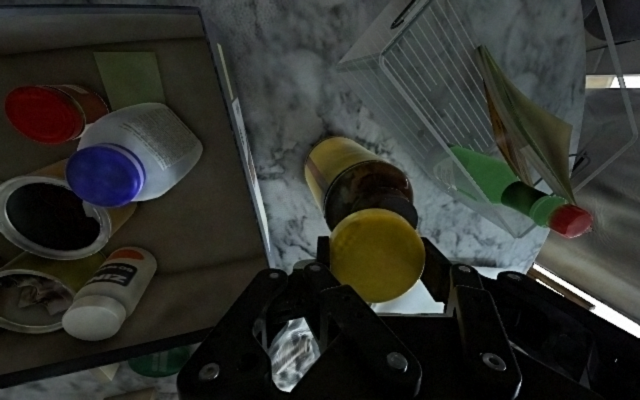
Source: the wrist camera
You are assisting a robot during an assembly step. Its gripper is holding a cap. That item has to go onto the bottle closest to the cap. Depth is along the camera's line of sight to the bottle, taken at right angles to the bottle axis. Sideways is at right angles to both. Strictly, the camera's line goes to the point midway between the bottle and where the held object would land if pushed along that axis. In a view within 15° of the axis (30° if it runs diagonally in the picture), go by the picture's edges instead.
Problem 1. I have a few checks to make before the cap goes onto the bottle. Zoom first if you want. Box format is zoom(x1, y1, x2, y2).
zoom(220, 130, 430, 340)
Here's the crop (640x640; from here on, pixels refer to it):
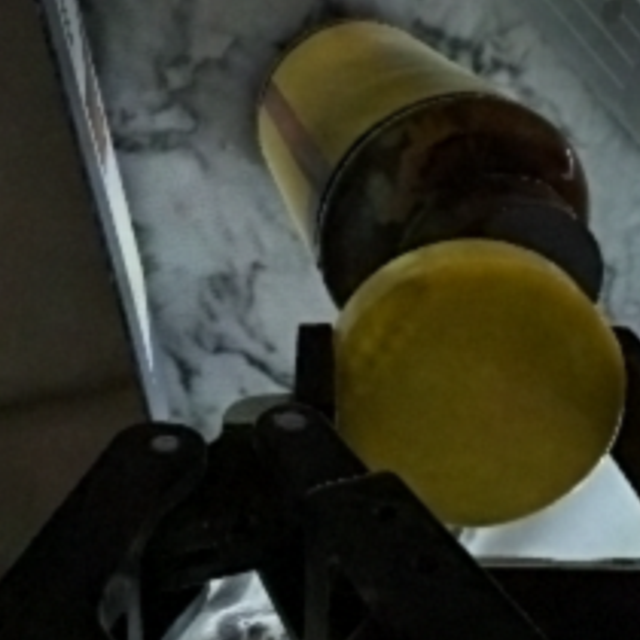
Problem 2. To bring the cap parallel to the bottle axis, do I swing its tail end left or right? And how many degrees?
Right, 6 deg
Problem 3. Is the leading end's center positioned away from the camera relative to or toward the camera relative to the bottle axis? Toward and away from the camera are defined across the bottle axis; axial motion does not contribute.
Toward
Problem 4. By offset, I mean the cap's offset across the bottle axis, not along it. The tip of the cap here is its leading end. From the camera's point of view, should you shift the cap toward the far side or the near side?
The far side
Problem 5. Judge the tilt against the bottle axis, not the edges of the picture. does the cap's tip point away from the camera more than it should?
yes
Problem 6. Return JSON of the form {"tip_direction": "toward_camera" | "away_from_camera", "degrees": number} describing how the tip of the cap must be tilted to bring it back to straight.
{"tip_direction": "toward_camera", "degrees": 15}
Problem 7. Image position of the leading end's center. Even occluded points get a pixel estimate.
(462, 369)
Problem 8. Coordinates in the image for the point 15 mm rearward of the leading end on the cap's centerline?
(476, 406)
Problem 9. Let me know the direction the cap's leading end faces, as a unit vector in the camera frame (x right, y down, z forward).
[0.03, -0.28, 0.96]
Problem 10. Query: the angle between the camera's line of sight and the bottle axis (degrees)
41 deg
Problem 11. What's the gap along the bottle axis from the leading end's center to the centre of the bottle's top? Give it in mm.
30.5 mm
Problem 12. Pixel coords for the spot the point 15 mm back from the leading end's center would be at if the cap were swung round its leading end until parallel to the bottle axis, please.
(493, 415)
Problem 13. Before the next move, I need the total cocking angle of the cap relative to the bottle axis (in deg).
16 deg
